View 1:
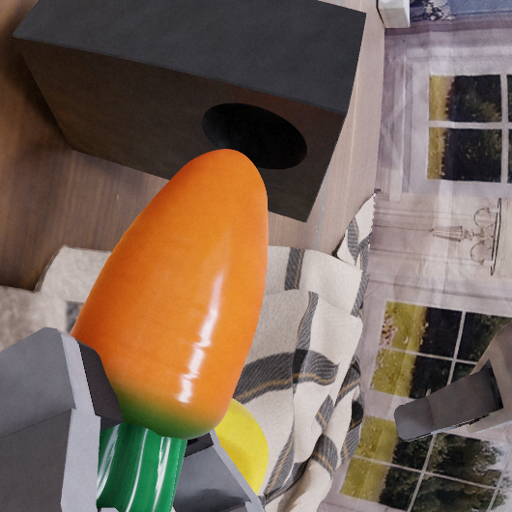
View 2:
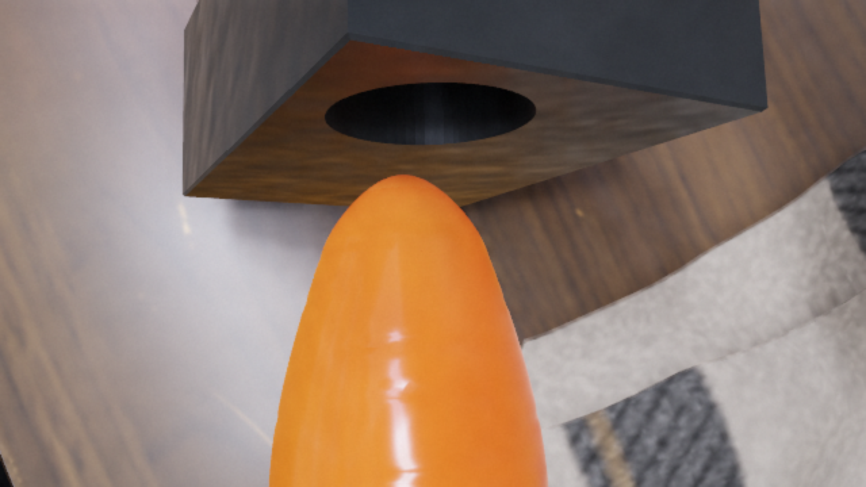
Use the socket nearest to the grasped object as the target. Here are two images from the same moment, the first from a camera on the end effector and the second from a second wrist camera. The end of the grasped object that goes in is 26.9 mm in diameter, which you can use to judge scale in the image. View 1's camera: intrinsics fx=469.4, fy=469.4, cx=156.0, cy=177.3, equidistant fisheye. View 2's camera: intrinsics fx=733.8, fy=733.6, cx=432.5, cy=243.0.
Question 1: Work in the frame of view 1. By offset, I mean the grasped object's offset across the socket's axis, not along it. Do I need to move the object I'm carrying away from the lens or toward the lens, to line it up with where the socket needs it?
I need to move it away from the lens.

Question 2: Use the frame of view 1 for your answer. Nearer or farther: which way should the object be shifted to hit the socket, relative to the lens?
Farther

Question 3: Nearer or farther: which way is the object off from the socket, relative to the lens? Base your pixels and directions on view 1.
Nearer

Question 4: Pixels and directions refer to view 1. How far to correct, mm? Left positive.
-3.0 mm
